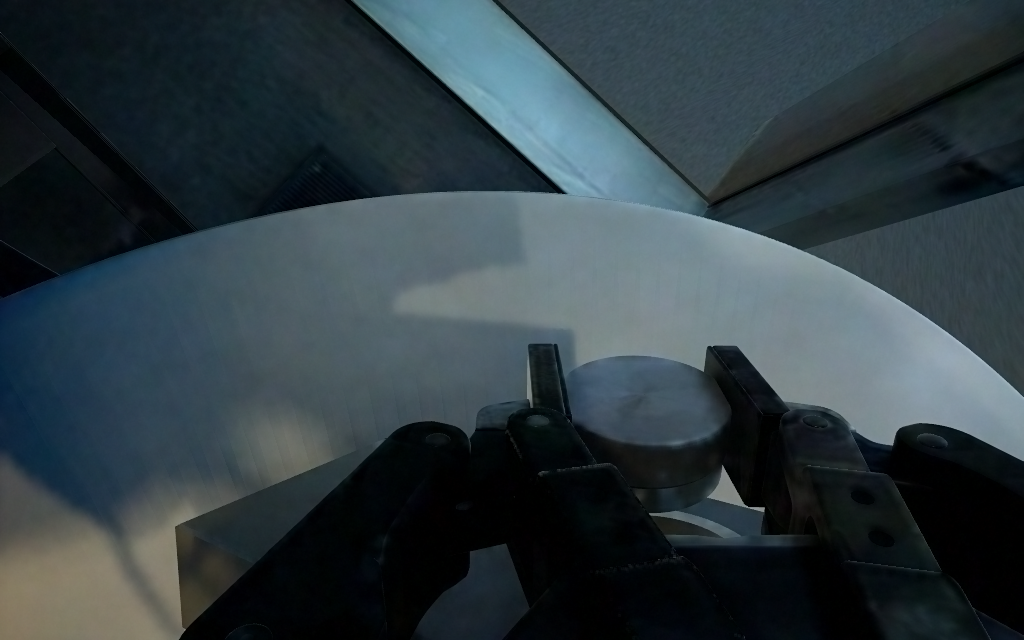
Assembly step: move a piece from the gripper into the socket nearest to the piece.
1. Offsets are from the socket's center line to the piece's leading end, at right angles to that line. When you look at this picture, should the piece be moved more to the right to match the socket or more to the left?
right
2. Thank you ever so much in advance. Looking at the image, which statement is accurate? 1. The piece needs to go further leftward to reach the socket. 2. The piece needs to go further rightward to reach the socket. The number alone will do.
2
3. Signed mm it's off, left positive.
5.8 mm
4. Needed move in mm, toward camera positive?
3.2 mm
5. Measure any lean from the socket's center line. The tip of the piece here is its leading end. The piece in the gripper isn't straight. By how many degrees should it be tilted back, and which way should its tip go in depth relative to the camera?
14°, tip toward the camera
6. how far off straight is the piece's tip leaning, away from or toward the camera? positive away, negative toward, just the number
+14°
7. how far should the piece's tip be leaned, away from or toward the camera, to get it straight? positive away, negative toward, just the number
-14°
